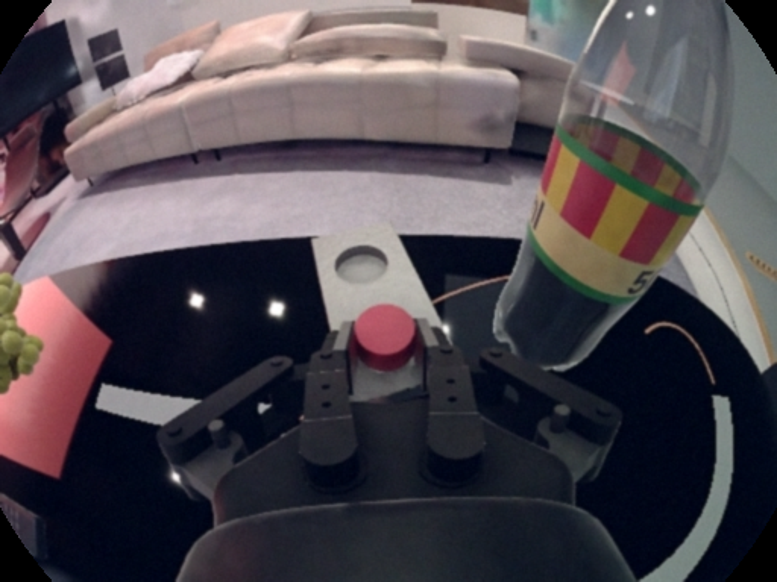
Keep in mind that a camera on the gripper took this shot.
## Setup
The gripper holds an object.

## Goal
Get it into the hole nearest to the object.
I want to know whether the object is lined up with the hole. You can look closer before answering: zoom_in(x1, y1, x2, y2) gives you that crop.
zoom_in(310, 270, 470, 430)
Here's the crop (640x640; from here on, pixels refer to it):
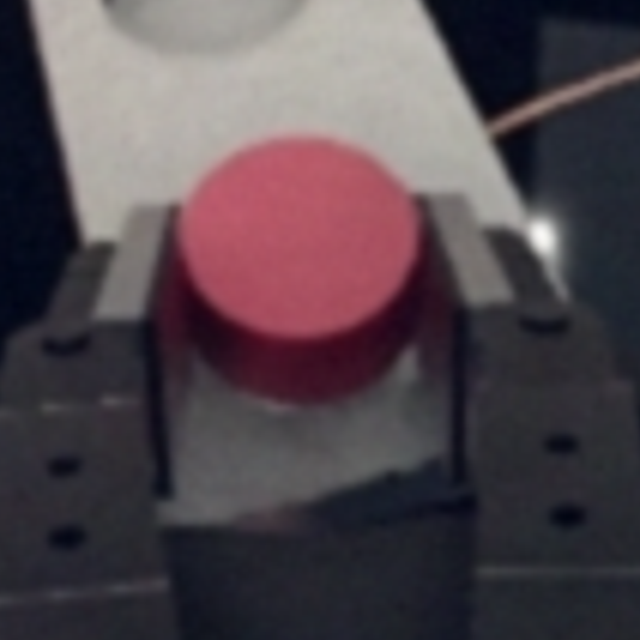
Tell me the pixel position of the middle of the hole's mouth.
(320, 296)
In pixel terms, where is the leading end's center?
(302, 296)
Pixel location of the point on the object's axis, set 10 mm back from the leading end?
(300, 257)
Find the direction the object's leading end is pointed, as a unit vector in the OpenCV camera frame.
[0.01, 0.61, 0.79]
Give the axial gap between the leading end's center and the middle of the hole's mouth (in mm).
10.9
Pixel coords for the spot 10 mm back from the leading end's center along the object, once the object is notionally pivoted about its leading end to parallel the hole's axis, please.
(299, 256)
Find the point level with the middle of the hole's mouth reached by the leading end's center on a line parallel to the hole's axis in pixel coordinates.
(304, 335)
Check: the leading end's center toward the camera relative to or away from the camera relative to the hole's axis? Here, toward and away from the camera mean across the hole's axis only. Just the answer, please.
Toward
